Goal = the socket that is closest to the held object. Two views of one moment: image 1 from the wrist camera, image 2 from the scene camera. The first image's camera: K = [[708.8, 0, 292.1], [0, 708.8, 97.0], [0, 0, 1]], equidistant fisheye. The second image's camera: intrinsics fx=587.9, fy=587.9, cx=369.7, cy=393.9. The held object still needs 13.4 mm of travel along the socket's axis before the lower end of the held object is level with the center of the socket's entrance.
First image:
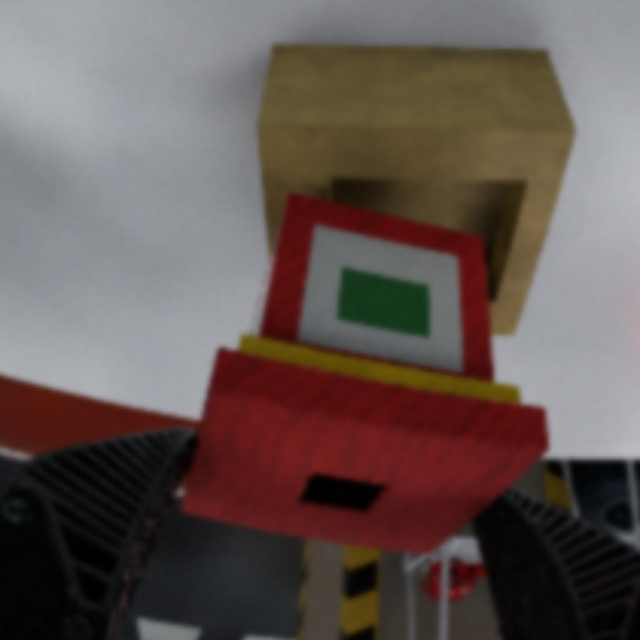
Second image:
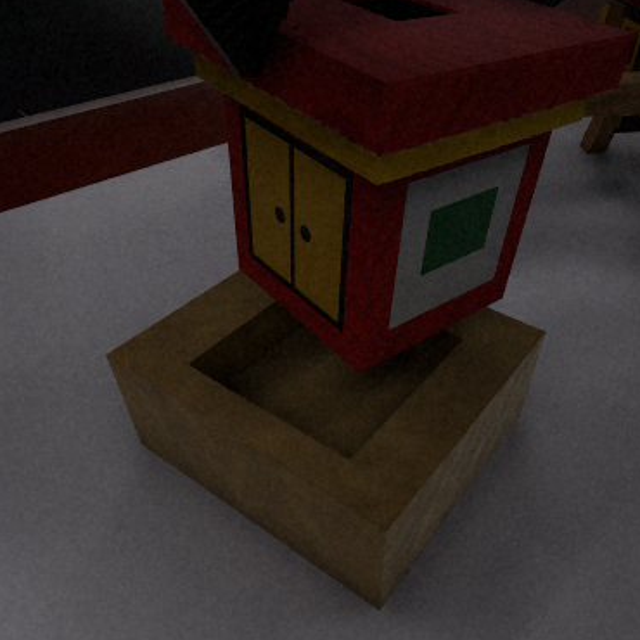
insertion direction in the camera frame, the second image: [-0.03, 0.70, 0.72]

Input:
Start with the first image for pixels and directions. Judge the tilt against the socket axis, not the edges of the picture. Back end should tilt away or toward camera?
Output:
away
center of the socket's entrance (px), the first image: (421, 246)
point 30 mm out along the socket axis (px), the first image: (425, 327)
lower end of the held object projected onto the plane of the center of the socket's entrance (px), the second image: (369, 321)

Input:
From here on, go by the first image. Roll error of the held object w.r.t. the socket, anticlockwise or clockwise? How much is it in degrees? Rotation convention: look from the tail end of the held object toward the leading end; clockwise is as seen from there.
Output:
14° clockwise

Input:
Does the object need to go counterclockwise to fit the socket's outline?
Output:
Yes
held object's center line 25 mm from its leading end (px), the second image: (379, 202)
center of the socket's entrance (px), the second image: (329, 351)

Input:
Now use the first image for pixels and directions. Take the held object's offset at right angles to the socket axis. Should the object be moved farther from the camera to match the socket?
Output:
Yes

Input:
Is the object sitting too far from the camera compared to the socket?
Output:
No
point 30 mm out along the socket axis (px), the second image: (326, 260)
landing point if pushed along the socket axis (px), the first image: (362, 243)
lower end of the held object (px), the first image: (361, 277)
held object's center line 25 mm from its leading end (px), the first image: (355, 347)
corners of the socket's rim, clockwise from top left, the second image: (187, 364), (315, 272), (463, 339), (349, 460)

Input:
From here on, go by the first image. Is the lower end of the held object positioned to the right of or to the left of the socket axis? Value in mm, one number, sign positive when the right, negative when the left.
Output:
-17.9

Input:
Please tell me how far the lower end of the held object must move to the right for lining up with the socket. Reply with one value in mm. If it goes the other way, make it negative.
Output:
17.9
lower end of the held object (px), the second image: (370, 284)
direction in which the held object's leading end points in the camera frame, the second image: [-0.08, 0.70, 0.71]

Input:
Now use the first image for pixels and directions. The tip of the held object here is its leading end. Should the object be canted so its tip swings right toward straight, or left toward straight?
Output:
Left

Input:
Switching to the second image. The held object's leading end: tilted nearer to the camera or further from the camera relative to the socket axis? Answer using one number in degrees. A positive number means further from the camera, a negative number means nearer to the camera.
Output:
-1
